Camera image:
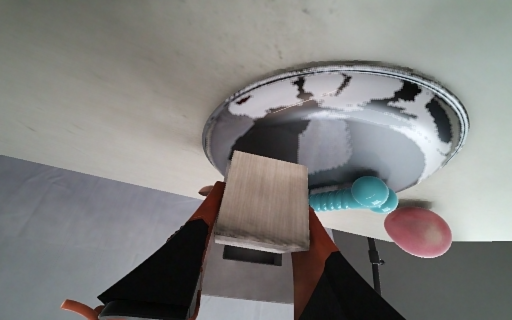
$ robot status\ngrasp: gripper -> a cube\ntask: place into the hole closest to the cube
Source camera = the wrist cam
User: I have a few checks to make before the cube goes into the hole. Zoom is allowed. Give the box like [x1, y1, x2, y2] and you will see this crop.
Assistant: [160, 150, 300, 290]
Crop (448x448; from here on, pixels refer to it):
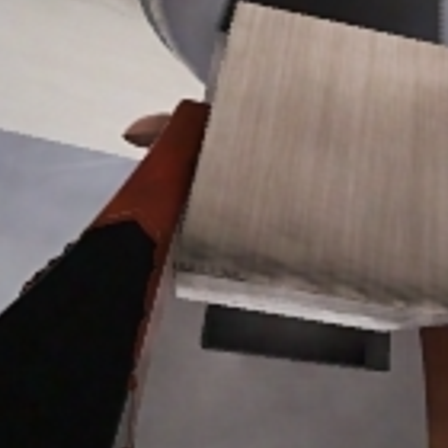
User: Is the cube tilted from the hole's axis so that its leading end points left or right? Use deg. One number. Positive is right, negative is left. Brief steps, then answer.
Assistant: Leading end at x=296, y=205
30 mm back along its center line: x=323, y=171
If it were straight, that would be at x=320, y=178
The difference has a component of 3.0 px right
At about 4.91 px/mm, that's 3.0 / 4.91 = 0.6 mm
Its back end leans asin(0.6 / 30) = 1° that way, so its leading end points left
So: -1
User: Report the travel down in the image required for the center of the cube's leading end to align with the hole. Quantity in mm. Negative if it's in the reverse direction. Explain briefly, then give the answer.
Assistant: Leading end at x=296, y=205, hole at x=307, y=256
Gap along the axis ≈ 28.0 mm
Pushed straight in, it lands at x=281, y=222
Its miss has a component of 33.1 px up in the image
Scale that way ≈ 3.68 px/mm
Offset = 33.1 / 3.68 = 9.0 mm
So: +9.0
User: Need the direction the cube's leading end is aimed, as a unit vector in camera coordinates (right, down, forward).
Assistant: [-0.19, 0.49, 0.85]
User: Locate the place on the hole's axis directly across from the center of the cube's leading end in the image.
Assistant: x=327, y=244
